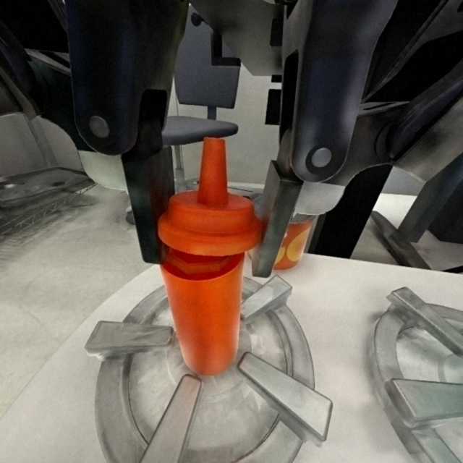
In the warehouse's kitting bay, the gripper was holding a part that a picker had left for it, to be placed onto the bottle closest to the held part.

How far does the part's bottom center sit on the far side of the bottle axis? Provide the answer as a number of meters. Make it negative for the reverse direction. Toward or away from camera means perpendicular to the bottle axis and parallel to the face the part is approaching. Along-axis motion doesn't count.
-0.0065
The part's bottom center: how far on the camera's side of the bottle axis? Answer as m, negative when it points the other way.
0.0065
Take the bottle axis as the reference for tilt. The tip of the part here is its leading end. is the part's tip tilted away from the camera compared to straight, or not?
no
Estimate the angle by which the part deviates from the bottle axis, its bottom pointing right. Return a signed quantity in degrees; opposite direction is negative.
-6
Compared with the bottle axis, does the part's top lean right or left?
right
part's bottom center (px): [210, 232]
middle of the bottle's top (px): [201, 241]
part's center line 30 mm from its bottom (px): [218, 140]
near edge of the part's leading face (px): [214, 257]
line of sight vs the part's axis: 68°
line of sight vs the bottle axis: 53°
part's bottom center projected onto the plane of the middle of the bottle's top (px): [211, 251]
